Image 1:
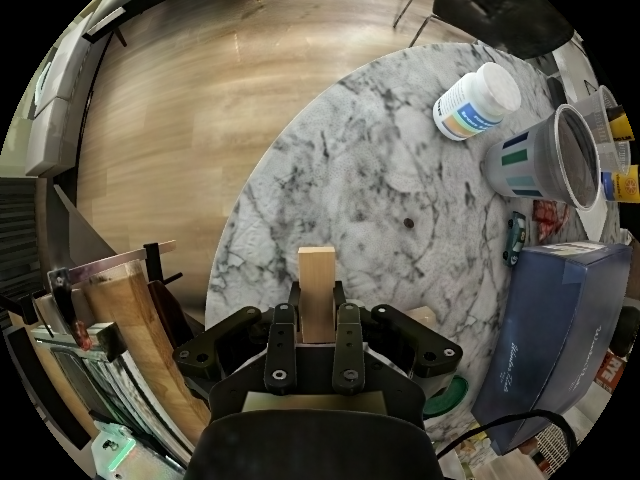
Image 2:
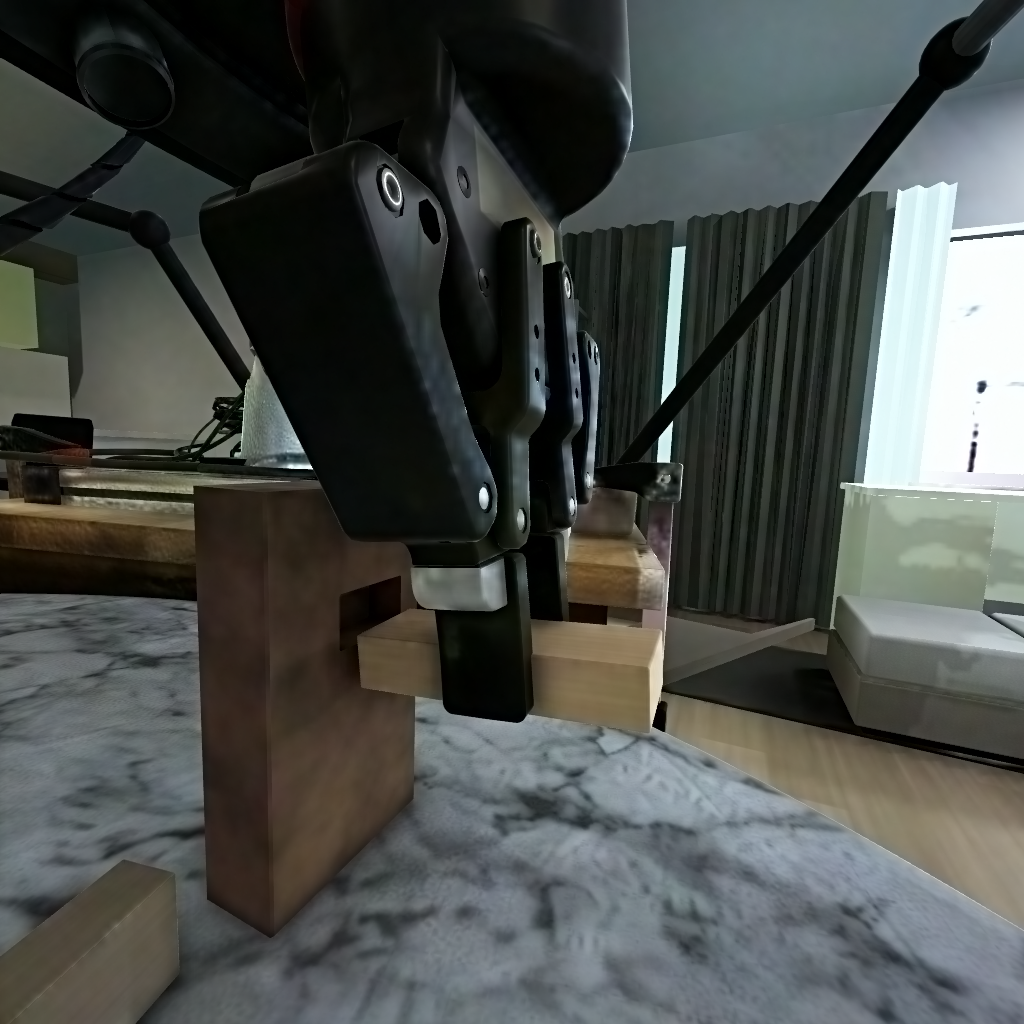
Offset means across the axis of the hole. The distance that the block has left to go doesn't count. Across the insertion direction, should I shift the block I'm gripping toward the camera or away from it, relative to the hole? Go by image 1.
I should shift it toward the camera.
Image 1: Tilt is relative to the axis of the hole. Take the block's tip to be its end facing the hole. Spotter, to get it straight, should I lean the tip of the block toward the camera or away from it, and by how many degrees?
Toward the camera, 5°
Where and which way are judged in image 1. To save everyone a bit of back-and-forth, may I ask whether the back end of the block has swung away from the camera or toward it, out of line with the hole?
Toward
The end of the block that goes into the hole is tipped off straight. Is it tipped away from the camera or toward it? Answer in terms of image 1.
away
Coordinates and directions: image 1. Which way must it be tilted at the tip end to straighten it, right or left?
left
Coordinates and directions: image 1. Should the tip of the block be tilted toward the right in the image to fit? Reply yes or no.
no
